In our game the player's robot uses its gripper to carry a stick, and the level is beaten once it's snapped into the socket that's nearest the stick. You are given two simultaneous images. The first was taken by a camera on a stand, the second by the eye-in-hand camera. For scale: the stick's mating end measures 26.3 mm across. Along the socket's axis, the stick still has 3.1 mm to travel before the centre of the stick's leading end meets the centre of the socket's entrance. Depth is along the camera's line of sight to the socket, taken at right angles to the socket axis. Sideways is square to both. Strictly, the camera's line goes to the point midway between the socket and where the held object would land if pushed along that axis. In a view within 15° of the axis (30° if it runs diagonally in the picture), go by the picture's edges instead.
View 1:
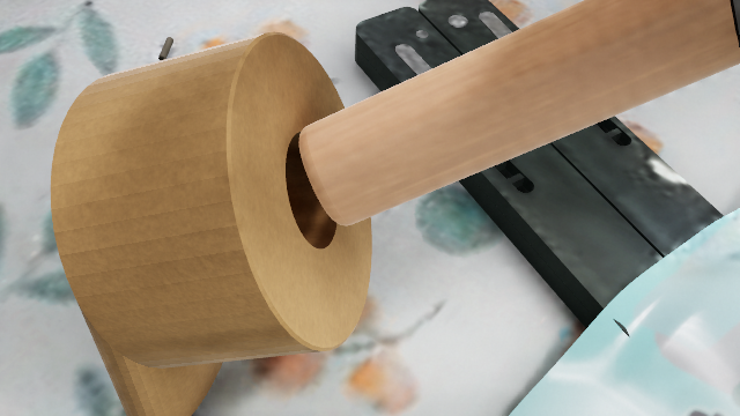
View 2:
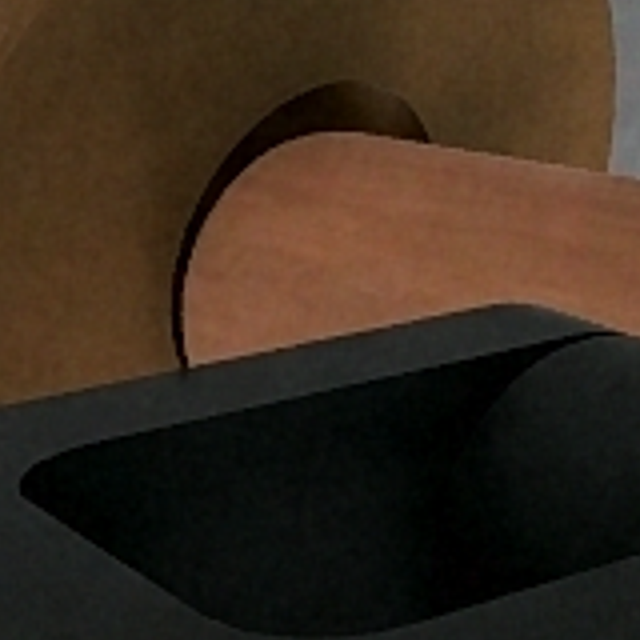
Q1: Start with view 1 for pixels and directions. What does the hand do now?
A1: Swing the stick's tail end 13 deg toward the bottom of the picture and 11 deg to the near side, pivoting on its leading end. Shift the stick 2.2 mm toward the bottom of the picture and 2.5 mm to the far side. Then guide it straight in.
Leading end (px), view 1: [319, 179]
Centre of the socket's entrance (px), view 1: [313, 190]
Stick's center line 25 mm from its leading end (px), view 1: [414, 138]
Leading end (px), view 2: [308, 289]
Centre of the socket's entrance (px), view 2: [311, 249]
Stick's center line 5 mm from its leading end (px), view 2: [344, 299]
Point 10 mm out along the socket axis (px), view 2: [396, 294]
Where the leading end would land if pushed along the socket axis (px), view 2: [282, 275]
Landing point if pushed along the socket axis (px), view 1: [307, 182]
